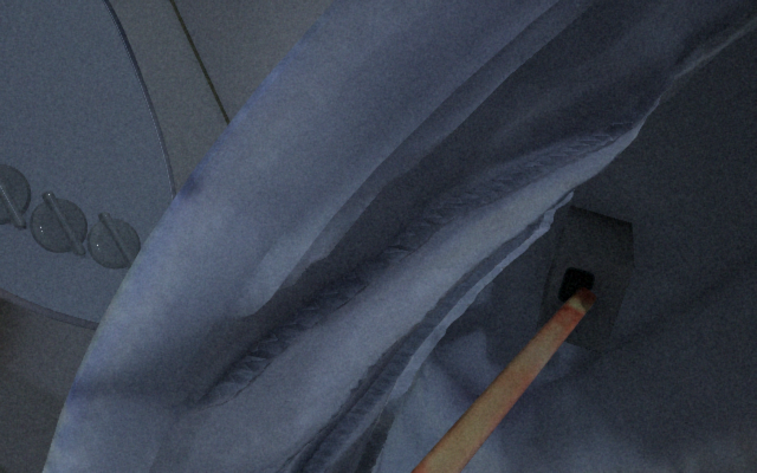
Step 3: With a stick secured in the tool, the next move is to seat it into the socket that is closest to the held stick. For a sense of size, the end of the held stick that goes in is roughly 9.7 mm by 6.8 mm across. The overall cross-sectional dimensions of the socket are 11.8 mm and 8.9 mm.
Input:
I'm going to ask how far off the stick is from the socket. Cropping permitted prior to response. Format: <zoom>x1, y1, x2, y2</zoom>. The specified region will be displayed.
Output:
<zoom>520, 240, 640, 360</zoom>
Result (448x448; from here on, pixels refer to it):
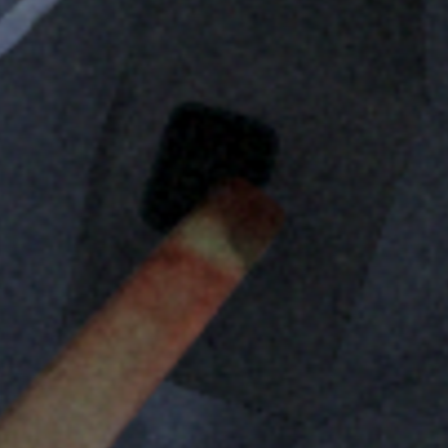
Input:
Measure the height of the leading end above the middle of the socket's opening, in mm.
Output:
3.4 mm
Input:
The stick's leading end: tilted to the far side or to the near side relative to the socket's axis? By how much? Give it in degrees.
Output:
Far side, 5°
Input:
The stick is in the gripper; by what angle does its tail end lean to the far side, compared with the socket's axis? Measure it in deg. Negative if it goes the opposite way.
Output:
-5
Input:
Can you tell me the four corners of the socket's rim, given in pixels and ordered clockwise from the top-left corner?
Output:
[179, 104], [277, 134], [237, 249], [140, 219]
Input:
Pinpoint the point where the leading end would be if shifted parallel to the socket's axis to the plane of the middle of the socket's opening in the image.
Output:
[247, 195]
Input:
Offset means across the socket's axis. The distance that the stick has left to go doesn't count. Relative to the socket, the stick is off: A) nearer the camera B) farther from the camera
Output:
B
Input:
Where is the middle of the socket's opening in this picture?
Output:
[208, 177]
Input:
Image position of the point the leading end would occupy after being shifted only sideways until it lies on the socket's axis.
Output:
[206, 191]
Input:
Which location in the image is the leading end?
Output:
[245, 210]
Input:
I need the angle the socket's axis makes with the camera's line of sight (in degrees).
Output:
23°
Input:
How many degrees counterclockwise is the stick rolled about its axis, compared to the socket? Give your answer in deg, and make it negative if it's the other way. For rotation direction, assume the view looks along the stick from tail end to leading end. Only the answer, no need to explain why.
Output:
-16
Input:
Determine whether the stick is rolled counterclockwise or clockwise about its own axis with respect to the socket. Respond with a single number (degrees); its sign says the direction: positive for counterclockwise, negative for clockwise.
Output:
-16
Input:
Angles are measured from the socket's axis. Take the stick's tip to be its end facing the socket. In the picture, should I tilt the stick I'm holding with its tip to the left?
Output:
Yes
